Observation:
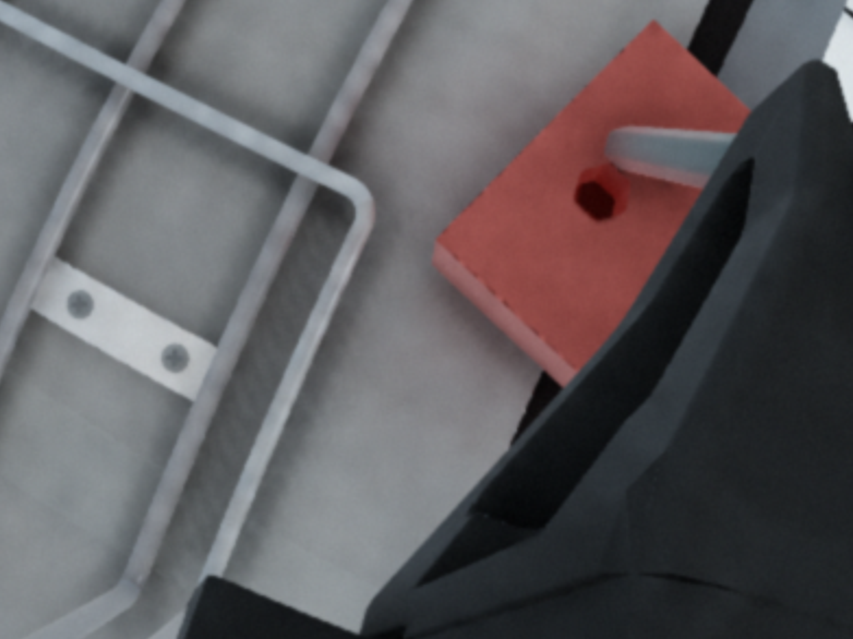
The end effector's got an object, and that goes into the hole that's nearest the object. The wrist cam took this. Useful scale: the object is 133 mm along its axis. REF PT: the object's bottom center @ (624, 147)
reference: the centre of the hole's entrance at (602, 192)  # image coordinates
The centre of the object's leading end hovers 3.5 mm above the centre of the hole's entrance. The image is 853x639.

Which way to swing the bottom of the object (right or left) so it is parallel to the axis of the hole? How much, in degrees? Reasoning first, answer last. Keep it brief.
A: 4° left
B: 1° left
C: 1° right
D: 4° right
Bottom at (624, 147)
50 mm back along its center line: (706, 159)
If it were straight, that would be at (688, 72)
The difference has a component of 20.9 px right
At about 6.32 px/mm, that's 20.9 / 6.32 = 3.3 mm
Its tail end leans asin(3.3 / 50) = 4° that way, so its bottom points left
Answer: D
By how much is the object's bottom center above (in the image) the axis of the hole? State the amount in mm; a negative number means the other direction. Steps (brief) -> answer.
Bottom at (624, 147), hole at (602, 192)
Gap along the axis ≈ 3.5 mm
Pushed straight in, it lands at (621, 151)
Its miss has a component of 41.5 px up in the image
Scale that way ≈ 4.89 px/mm
Offset = 41.5 / 4.89 = 8.5 mm
Answer: +8.5
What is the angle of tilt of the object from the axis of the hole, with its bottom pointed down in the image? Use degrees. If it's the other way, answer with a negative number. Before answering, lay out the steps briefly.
Bottom at (624, 147)
50 mm back along its center line: (706, 159)
If it were straight, that would be at (688, 72)
The difference has a component of 82.9 px down in the image
At about 6.29 px/mm, that's 82.9 / 6.29 = 13.2 mm
Its tail end leans asin(13.2 / 50) = 15° that way, so its bottom points up in the image
Answer: -15
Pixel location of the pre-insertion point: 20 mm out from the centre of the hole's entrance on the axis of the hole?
(622, 170)
